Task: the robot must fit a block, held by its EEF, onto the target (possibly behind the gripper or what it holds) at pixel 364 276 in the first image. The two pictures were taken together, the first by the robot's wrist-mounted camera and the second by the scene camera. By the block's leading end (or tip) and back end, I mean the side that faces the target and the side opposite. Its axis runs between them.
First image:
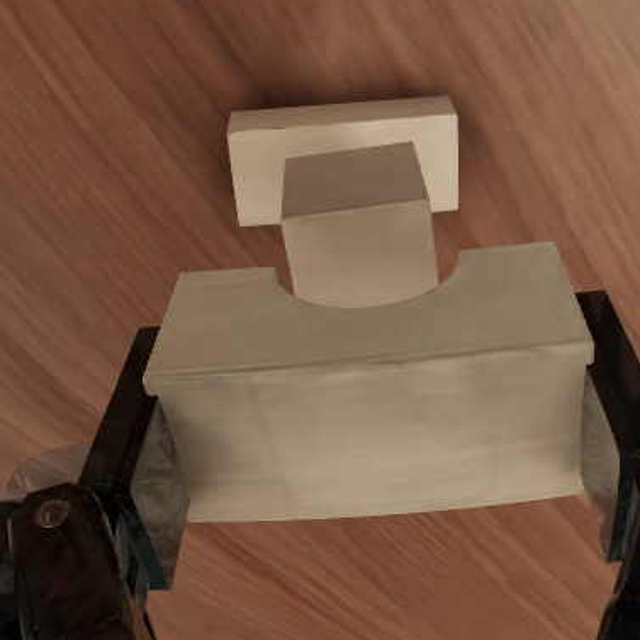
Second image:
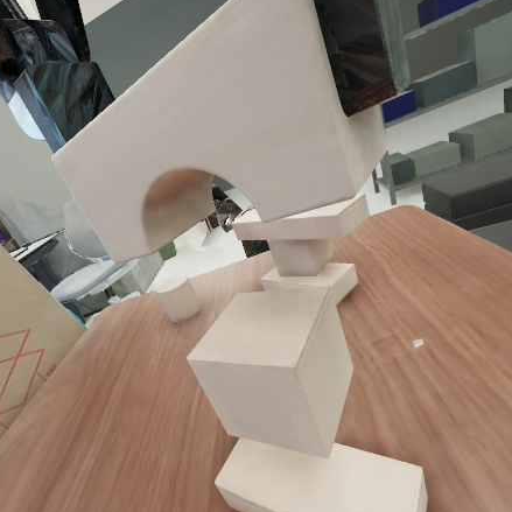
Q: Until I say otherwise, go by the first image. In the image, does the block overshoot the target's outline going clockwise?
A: Yes.

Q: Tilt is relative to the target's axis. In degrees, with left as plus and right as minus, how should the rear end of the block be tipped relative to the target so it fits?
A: -3°

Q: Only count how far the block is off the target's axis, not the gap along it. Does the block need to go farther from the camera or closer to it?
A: Farther from the camera, by 5 mm.

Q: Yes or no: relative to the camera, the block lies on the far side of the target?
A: No
